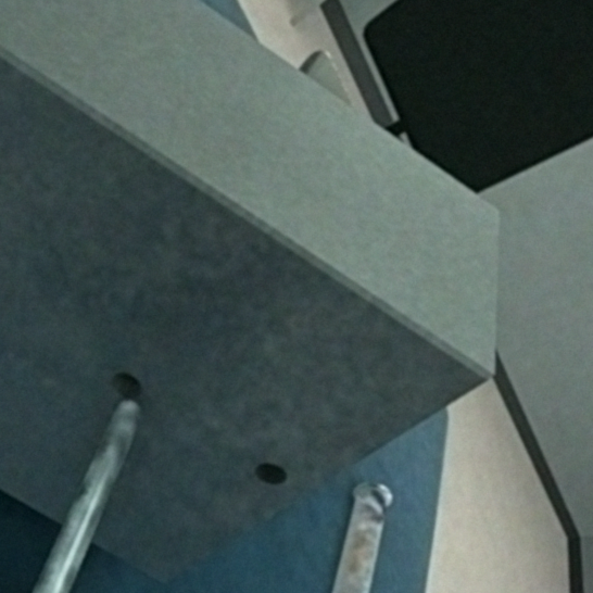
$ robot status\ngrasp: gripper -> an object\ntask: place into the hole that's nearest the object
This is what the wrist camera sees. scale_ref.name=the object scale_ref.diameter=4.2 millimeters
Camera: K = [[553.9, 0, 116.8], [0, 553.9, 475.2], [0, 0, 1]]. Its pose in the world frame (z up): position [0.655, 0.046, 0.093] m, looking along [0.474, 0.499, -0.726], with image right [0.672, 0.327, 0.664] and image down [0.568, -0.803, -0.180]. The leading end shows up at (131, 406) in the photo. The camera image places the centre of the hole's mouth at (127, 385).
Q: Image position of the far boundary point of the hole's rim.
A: (121, 395)
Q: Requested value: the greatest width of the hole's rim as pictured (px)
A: 34
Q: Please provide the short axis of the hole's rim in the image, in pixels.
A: 22
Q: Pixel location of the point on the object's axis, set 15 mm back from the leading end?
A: (100, 478)
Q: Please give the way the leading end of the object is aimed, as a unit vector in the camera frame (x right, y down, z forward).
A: [0.33, -0.79, 0.52]
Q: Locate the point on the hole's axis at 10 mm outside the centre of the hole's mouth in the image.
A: (102, 428)
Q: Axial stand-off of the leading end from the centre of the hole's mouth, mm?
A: 2.3 mm
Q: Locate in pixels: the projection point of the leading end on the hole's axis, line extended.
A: (121, 394)
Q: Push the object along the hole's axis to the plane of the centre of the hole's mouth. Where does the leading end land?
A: (137, 397)
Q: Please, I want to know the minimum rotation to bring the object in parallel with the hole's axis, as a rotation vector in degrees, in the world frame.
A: [1, 0, -4]
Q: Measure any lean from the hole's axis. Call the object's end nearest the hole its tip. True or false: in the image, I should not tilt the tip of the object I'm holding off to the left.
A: True
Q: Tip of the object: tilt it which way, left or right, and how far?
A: 4° to the right
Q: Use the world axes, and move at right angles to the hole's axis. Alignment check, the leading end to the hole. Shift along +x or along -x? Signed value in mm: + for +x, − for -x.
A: -2.8
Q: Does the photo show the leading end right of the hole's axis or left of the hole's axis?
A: right
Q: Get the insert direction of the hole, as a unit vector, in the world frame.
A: [0.09, 1.00, 0.00]
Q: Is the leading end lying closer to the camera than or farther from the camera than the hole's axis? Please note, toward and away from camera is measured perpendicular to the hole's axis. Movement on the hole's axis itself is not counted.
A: farther
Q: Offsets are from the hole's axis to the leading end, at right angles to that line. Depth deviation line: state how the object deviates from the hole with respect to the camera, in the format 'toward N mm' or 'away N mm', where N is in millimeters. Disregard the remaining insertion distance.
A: away 1.4 mm
